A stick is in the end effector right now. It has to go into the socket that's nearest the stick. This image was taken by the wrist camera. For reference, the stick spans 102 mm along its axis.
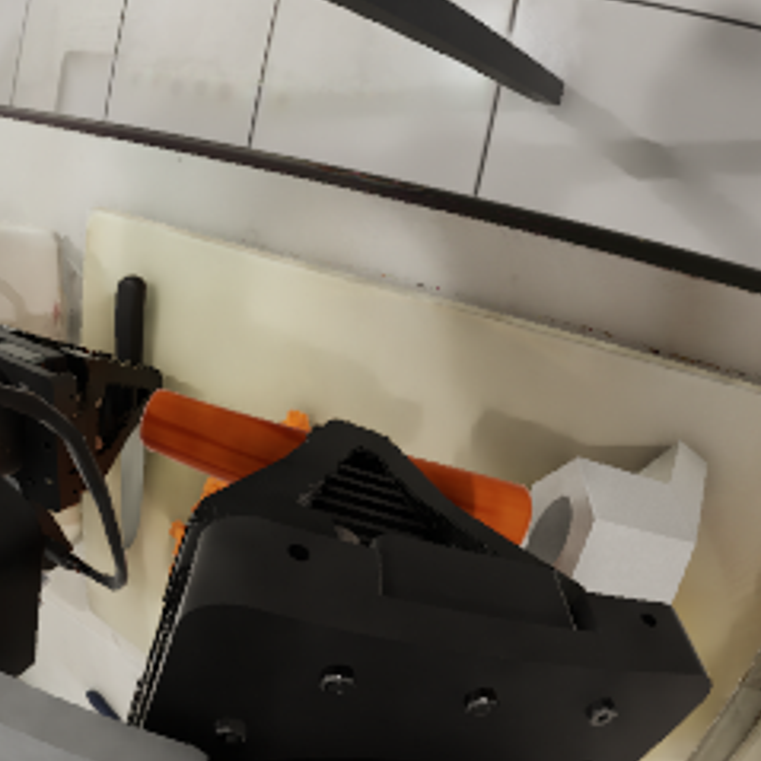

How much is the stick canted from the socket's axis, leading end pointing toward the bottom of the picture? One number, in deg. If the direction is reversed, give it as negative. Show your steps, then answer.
Leading end at [514, 533]
50 mm back along its center line: [339, 483]
If it were straight, that would be at [339, 481]
The difference has a component of 1.9 px toward the bottom of the picture
At about 3.92 px/mm, that's 1.9 / 3.92 = 0.5 mm
Its back end leans asin(0.5 / 50) = 1° that way, so its leading end points toward the top of the picture
Answer: -1
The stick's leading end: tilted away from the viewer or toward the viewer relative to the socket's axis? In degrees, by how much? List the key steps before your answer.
If it were straight, the stick would be seen about 66° from end-on
It's seen about 64° from end-on
Its back end leans 66 - 64 = 2° toward the viewer, so its leading end points away from the viewer
Answer: away, 2°
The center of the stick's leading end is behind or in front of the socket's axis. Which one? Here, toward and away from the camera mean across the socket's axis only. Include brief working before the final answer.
Leading end at [514, 533], socket at [545, 540]
Gap along the axis ≈ 16.0 mm
Pushed straight in, it lands at [564, 546]
Its miss has a component of 19.9 px toward the viewer
Scale that way ≈ 1.59 px/mm
Offset = 19.9 / 1.59 = 12.5 mm
Answer: in front
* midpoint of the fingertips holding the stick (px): [338, 467]
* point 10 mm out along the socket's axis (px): [516, 533]
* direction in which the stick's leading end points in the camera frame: [0.94, 0.34, 0.09]
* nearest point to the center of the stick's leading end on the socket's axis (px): [498, 528]
